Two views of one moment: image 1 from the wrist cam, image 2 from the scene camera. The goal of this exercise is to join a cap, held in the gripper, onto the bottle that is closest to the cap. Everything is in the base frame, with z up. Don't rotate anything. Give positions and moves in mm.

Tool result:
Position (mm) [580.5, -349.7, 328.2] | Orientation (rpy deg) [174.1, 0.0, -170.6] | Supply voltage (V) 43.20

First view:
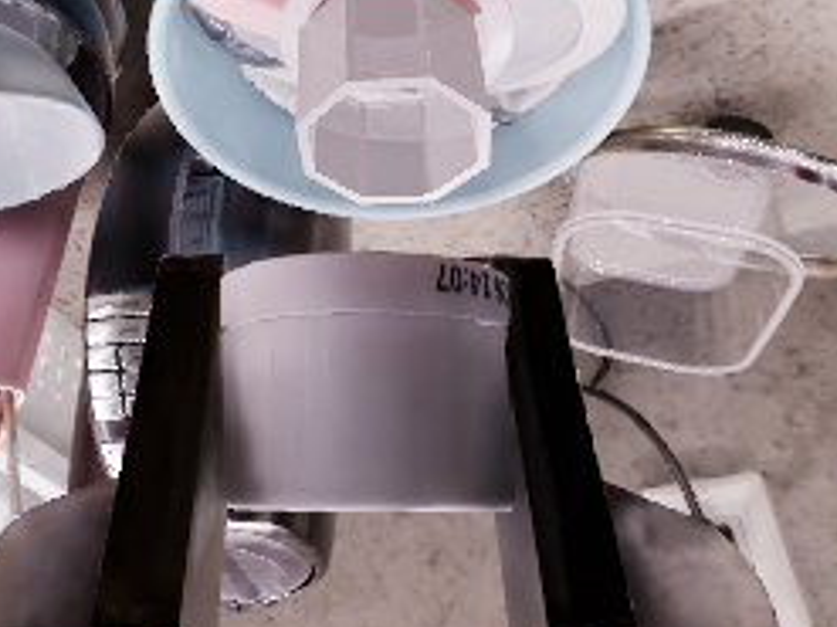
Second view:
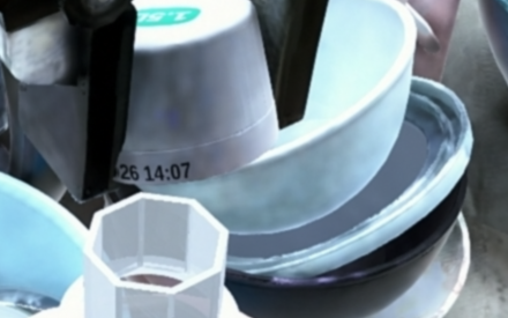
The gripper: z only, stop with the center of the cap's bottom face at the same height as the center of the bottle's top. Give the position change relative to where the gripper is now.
[0.0, 0.0, -19.7]
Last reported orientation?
[174.1, 0.0, -170.6]
